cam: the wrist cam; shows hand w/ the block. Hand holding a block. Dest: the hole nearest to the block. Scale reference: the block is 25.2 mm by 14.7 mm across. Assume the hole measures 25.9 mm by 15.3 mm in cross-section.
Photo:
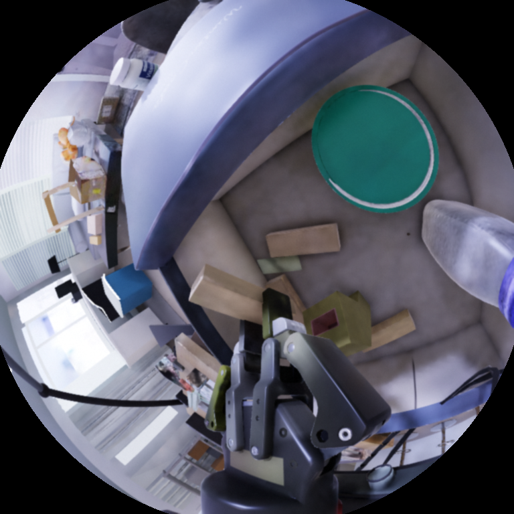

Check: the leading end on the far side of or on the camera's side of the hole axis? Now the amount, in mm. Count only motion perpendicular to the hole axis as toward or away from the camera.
far side, 16 mm
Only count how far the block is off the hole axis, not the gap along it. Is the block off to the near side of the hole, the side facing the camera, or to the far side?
far
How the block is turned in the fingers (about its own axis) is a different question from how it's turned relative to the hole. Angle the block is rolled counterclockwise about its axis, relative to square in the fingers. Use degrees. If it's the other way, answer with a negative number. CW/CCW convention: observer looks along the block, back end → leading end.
6
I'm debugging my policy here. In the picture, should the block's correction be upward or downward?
Upward
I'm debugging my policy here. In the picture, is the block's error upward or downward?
Downward
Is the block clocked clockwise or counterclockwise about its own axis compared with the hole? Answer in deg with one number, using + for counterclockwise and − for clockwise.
8
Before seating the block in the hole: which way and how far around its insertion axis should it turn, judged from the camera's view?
clockwise 8°
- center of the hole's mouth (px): (324, 323)
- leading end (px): (284, 315)
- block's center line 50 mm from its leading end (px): (230, 296)
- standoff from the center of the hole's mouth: 32 mm
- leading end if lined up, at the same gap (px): (298, 314)
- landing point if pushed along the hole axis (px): (309, 323)
